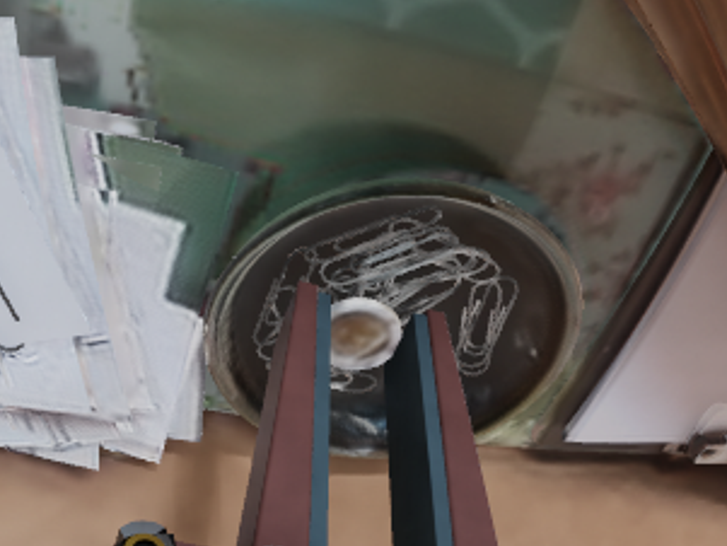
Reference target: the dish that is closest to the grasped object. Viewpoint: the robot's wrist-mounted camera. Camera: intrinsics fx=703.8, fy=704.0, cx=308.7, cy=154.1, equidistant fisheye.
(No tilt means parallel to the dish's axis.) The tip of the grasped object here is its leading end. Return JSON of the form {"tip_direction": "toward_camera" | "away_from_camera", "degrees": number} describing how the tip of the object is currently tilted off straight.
{"tip_direction": "away_from_camera", "degrees": 4}
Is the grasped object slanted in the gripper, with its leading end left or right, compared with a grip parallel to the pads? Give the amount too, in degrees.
Can't tell exactly from this view: probably between 27° left and 35° right. A closer look or another angle would help.
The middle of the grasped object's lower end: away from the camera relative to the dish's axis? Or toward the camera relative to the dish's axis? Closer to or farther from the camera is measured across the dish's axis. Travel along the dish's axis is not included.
Toward
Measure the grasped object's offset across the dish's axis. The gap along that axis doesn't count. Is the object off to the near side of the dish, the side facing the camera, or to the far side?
near
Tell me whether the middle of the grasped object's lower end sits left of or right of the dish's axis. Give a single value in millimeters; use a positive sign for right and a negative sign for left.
-9
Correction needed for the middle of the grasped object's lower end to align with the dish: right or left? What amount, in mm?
Right, 9 mm
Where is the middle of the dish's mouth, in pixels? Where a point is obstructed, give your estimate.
(398, 349)
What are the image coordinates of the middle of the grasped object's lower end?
(357, 332)
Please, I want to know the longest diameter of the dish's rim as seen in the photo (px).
362 px
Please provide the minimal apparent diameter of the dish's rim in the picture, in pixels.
252 px
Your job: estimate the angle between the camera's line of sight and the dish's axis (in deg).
47°
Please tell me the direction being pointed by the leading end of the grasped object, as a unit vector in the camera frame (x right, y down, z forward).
[0.01, -0.45, 0.89]
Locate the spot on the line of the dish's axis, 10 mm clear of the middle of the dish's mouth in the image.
(403, 381)
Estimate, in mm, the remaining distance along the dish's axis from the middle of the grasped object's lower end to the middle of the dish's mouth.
3 mm
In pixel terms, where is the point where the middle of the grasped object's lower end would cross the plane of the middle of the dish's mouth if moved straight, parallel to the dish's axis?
(356, 324)
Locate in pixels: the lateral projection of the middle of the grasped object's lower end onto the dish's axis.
(399, 357)
